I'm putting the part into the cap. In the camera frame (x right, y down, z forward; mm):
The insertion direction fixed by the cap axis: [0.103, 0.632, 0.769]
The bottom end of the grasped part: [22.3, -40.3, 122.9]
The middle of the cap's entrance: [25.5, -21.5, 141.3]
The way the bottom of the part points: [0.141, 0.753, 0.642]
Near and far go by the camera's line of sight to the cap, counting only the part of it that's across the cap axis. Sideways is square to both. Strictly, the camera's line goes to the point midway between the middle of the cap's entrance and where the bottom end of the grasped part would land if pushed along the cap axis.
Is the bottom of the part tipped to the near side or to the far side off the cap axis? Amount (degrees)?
Near side, 10°
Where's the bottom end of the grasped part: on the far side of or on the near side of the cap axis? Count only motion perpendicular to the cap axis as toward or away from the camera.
Far side
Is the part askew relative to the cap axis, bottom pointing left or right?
Right
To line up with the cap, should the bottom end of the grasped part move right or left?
Right
